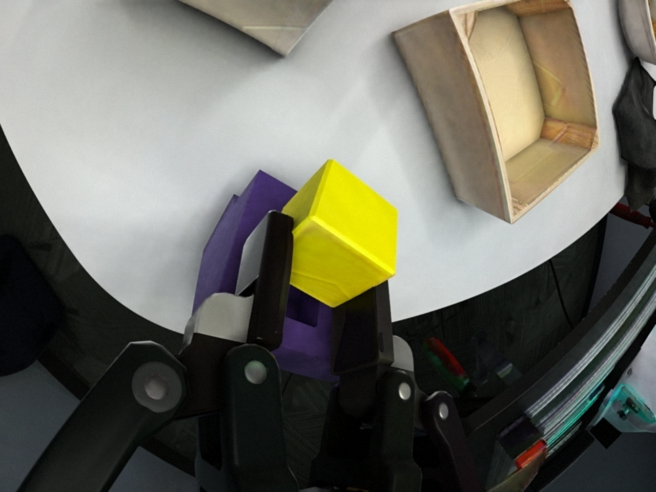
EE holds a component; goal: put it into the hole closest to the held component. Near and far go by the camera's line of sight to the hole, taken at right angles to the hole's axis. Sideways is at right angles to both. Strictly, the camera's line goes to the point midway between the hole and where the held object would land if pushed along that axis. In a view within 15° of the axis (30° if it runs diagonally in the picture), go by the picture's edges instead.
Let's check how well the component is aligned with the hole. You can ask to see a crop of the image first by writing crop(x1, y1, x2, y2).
crop(240, 150, 470, 380)
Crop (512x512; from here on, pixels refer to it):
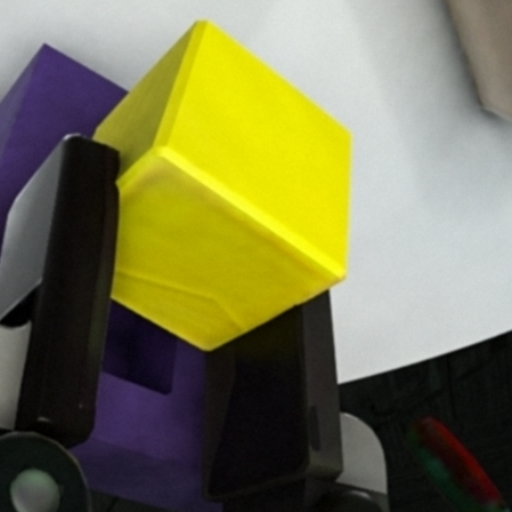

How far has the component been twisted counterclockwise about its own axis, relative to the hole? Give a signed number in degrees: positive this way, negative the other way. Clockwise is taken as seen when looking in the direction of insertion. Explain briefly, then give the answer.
Across its leading end, its midline runs from (68, 188) to (222, 284)
Matched to the hole, that would run from (65, 197) to (223, 275)
So it's rolled about 7° clockwise
Final answer: -7

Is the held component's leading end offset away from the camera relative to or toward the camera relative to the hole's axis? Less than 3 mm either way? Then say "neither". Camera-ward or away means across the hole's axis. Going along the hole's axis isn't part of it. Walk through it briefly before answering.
Leading end at (148, 238), hole at (104, 289)
Gap along the axis ≈ 14.0 mm
Pushed straight in, it lands at (103, 272)
Its miss has a component of 9.3 px away from the camera
Scale that way ≈ 4.51 px/mm
Offset = 9.3 / 4.51 = 2.1 mm
Final answer: neither

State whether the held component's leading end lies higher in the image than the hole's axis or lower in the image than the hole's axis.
Higher

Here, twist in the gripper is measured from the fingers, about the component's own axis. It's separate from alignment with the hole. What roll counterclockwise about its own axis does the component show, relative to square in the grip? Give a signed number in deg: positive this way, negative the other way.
-12

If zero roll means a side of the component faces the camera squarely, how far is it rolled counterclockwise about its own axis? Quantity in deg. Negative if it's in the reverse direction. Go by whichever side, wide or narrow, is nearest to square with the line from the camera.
+27
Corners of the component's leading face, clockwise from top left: (94, 128), (234, 222), (207, 355), (38, 258)
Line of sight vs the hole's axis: 39°
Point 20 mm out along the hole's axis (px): (171, 239)
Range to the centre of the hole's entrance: 11.7 cm
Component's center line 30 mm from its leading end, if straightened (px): (278, 140)
